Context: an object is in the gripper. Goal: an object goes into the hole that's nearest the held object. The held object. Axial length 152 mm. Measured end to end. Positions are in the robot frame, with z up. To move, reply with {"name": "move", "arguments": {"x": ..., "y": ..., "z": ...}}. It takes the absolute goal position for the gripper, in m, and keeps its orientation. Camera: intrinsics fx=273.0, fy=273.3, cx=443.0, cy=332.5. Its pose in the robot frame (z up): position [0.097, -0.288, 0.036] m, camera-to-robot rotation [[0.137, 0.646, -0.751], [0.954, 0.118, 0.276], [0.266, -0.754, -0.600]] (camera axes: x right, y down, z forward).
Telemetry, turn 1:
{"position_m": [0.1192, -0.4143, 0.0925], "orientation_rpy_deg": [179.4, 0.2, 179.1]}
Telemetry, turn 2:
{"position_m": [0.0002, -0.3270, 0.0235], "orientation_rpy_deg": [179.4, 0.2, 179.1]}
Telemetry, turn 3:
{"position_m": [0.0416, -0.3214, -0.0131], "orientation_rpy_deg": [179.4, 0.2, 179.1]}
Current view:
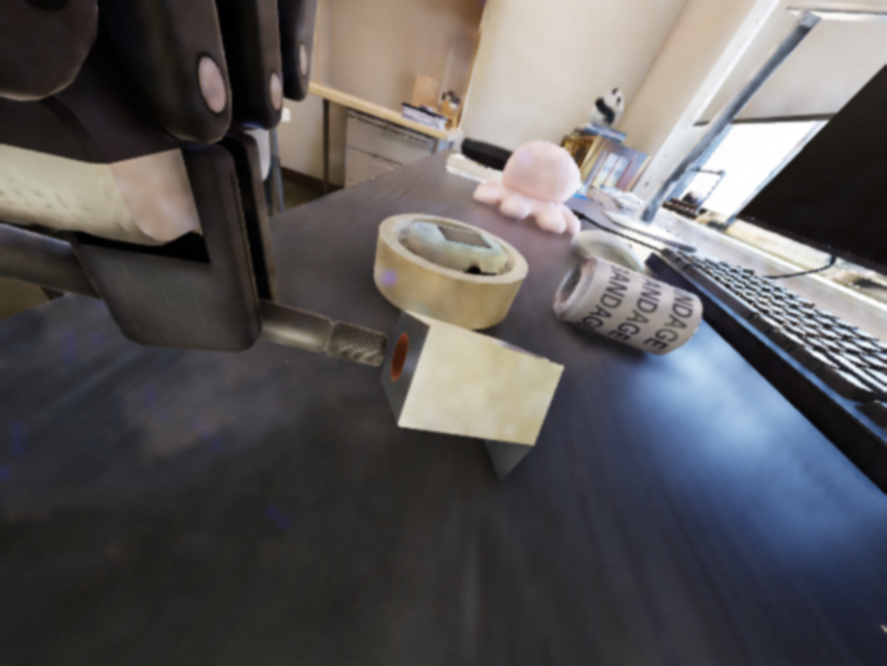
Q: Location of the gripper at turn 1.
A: [0.1192, -0.4143, 0.0925]
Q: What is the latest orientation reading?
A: [179.4, 0.2, 179.1]
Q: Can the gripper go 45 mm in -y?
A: {"name": "move", "arguments": {"x": 0.0416, "y": -0.3664, "z": -0.0131}}
